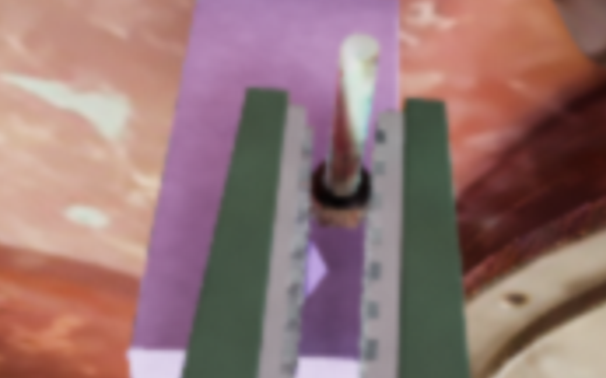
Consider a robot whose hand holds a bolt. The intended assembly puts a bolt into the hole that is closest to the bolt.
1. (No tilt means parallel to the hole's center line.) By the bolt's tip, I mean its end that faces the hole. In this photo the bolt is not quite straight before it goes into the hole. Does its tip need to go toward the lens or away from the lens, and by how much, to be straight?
Away from the lens, 4°
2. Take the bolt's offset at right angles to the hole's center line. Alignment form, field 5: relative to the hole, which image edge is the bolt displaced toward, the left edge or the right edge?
Right edge
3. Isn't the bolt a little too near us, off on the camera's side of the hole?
Yes
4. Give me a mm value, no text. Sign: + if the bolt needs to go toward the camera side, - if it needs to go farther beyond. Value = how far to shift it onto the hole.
-2
